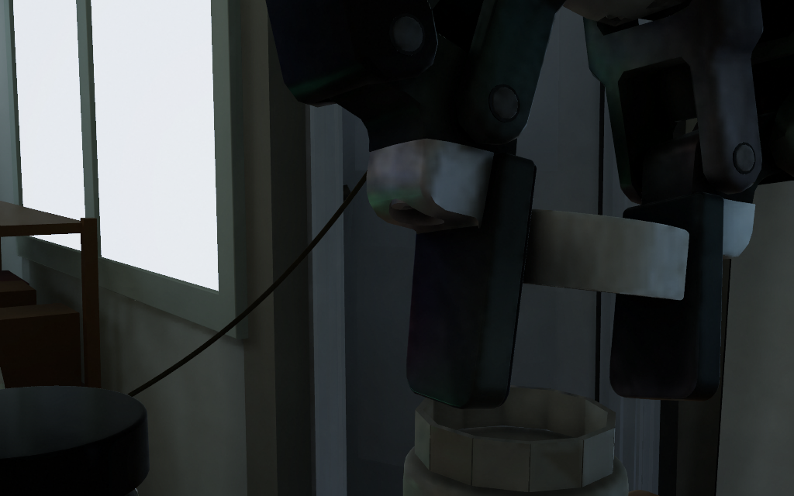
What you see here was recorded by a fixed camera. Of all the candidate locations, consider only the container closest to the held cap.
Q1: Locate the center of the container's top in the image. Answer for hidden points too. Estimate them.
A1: (515, 410)
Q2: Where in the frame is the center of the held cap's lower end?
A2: (560, 287)
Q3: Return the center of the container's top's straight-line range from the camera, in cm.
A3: 16.5 cm
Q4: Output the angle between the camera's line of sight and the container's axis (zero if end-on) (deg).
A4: 73 deg
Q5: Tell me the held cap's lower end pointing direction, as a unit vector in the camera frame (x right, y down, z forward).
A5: [-0.11, 0.99, -0.03]
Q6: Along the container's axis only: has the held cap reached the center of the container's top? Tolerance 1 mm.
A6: no
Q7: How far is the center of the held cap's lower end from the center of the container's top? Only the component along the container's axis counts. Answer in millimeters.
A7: 22.7 mm
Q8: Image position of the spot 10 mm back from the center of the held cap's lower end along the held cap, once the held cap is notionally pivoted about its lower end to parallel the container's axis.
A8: (562, 231)
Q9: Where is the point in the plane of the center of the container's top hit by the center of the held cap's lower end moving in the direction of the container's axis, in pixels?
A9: (556, 411)
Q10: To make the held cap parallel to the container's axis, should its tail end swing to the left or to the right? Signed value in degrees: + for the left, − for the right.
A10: 4
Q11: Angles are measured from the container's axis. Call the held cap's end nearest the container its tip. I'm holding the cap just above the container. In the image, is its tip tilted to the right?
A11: No
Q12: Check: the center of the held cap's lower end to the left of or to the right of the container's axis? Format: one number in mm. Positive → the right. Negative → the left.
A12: 7.4
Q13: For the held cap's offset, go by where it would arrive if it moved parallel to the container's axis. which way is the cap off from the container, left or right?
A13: right
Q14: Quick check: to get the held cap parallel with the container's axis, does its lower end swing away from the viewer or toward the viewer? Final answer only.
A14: away
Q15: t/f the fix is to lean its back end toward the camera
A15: true
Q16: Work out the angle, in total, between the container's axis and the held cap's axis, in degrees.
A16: 10 deg
